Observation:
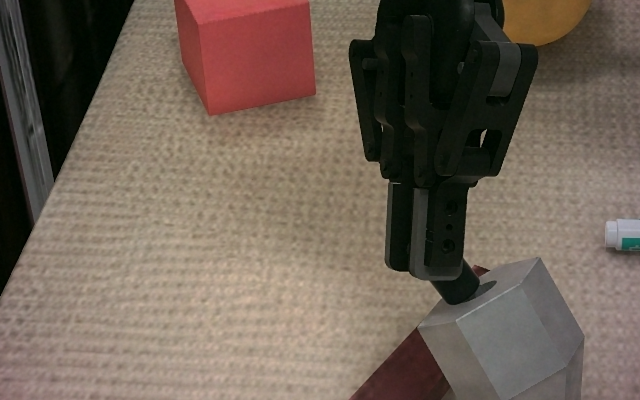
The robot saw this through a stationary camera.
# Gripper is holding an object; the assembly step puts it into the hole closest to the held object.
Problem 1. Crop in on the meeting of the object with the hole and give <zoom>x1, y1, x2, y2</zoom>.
<zoom>410, 250, 530, 370</zoom>
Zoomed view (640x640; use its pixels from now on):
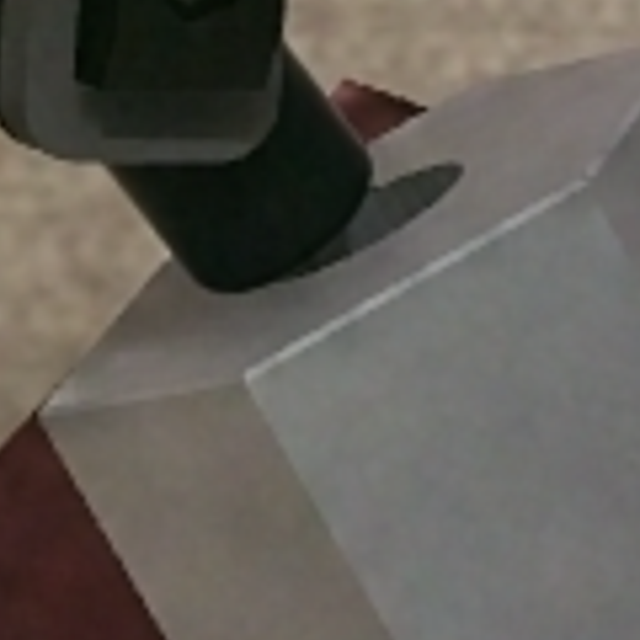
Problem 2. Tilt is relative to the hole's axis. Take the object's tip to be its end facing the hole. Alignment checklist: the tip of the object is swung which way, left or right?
right
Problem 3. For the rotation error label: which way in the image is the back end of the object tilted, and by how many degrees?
Left, 7°
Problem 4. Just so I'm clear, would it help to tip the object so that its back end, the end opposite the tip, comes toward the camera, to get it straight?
No
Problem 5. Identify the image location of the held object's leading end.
[290, 227]
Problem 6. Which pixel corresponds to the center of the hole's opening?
[362, 222]
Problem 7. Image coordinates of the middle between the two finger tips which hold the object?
[70, 34]
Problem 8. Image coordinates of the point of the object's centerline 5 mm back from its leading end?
[255, 182]
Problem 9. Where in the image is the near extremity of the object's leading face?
[314, 265]
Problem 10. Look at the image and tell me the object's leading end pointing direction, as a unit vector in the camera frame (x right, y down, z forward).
[0.59, 0.75, 0.30]
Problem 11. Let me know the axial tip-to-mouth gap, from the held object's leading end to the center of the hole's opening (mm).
2.4 mm
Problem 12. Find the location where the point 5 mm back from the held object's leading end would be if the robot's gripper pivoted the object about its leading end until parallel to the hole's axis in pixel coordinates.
[259, 174]
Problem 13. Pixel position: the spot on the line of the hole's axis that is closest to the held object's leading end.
[347, 196]
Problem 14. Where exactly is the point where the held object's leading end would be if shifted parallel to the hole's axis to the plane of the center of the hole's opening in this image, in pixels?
[305, 253]
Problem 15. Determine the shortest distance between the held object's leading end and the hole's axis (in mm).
5.2 mm
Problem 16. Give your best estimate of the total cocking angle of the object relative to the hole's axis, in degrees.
14°
